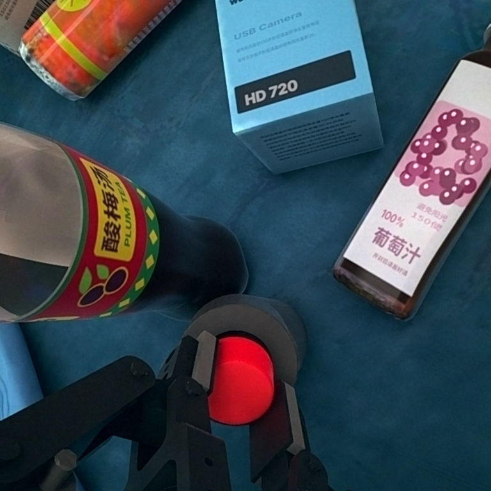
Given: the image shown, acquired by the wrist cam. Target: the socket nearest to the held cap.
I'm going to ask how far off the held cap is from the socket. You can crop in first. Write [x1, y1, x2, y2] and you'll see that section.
[170, 310, 320, 460]
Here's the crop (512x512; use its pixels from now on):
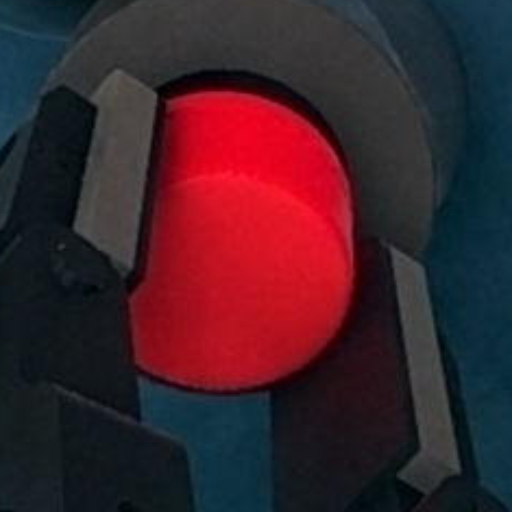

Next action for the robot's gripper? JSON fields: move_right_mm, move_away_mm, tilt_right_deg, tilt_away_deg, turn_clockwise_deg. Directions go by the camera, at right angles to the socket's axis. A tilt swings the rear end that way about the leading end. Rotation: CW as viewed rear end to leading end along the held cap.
{"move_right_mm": 0.4, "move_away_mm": 1.7, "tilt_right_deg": 0, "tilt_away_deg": -16, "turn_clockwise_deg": 0}

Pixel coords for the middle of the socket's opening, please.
(226, 190)

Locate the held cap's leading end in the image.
(222, 203)

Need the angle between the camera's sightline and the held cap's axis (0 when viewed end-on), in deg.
33°

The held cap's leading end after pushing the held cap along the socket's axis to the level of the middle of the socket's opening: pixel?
(224, 177)
